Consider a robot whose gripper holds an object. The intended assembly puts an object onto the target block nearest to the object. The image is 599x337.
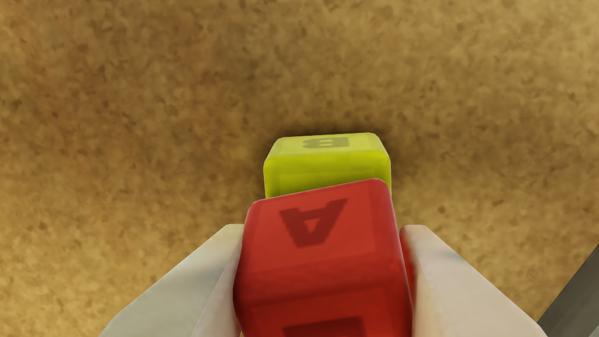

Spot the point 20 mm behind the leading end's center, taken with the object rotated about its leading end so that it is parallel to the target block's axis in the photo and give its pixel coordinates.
[330, 275]

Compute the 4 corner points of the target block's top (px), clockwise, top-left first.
[264, 162], [387, 156], [390, 270], [274, 275]

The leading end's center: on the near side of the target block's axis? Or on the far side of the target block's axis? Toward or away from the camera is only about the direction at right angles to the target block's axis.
far side

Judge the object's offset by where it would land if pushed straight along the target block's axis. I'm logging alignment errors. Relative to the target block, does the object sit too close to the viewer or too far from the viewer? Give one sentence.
It sits too far from the viewer.

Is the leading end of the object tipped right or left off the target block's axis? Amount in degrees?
1° right

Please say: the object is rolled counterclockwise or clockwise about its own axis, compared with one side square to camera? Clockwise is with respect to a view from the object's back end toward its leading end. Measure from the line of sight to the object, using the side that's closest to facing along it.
counterclockwise

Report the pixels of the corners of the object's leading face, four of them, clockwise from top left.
[249, 198], [383, 173], [405, 280], [284, 299]

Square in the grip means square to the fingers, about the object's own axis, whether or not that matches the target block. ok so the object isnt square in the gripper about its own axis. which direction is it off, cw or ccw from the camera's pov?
ccw

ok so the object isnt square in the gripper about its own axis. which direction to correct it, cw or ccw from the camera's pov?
cw

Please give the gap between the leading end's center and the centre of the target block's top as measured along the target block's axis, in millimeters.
8.8

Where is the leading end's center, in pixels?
[330, 241]

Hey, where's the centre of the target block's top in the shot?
[329, 217]

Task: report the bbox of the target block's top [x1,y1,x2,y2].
[264, 156, 390, 275]

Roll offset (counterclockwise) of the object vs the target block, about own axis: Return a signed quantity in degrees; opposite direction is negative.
10

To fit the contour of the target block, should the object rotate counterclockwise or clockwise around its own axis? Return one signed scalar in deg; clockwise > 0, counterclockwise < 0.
10

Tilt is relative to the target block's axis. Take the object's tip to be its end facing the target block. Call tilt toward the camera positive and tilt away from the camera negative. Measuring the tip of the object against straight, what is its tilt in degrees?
+14°

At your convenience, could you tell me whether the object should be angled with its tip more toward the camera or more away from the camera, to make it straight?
Away

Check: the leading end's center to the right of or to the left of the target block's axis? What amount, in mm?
0.2 mm right

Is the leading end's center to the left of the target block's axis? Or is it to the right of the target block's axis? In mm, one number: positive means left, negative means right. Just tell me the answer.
-0.2

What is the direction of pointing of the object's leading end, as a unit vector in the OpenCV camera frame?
[0.06, -0.47, 0.88]

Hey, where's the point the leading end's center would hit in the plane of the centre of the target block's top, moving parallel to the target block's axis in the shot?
[330, 228]

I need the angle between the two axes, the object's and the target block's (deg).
14
